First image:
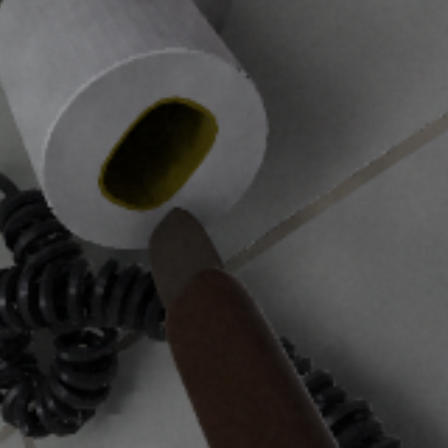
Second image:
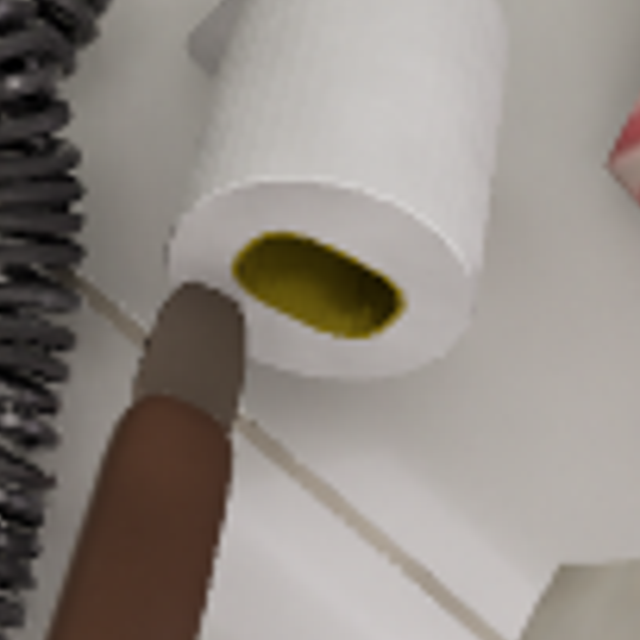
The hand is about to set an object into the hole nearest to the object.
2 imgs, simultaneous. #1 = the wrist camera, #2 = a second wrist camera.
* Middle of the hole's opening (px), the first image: (158, 155)
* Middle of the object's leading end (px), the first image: (162, 222)
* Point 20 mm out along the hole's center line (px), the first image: (192, 217)
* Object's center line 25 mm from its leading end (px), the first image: (201, 303)
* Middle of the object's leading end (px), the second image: (214, 290)
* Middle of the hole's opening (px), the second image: (318, 286)
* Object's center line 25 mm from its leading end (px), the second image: (176, 432)
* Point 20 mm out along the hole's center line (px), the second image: (293, 402)
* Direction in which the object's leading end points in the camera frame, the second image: [0.22, -0.82, 0.52]
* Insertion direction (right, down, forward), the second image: [0.22, -0.84, 0.50]
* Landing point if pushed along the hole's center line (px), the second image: (216, 284)
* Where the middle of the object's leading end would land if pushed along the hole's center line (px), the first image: (160, 218)

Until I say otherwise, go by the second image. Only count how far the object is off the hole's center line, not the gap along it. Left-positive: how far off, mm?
14 mm

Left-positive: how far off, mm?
14 mm

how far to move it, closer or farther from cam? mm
closer, 5 mm

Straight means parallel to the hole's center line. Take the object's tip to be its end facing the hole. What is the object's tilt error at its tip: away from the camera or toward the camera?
The tip is off by 2° away from the camera.

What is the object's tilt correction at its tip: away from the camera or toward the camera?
The tip needs 2° toward the camera.
